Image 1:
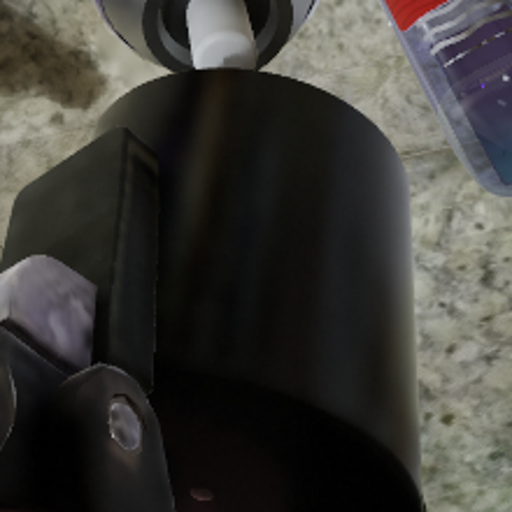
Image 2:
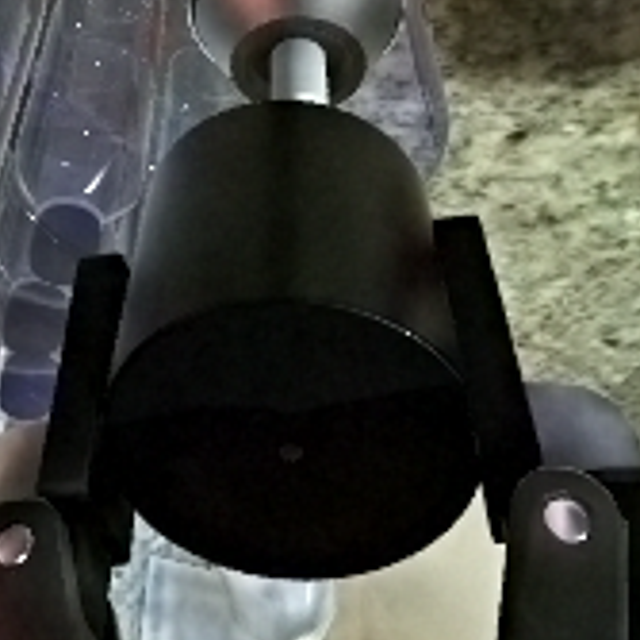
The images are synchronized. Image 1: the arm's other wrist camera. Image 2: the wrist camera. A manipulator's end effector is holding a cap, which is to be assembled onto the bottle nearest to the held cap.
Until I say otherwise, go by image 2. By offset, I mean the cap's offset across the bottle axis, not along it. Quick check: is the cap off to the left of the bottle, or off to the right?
It's off to the left.

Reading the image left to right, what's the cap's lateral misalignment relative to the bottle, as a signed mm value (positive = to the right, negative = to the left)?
-3.6 mm

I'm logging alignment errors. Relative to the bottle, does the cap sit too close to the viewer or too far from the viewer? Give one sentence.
It sits too close to the viewer.

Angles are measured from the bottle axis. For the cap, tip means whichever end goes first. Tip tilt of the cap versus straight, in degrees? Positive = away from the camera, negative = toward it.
+16°

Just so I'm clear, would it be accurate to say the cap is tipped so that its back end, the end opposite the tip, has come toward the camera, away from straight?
Yes

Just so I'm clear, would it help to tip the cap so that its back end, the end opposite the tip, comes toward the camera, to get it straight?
No
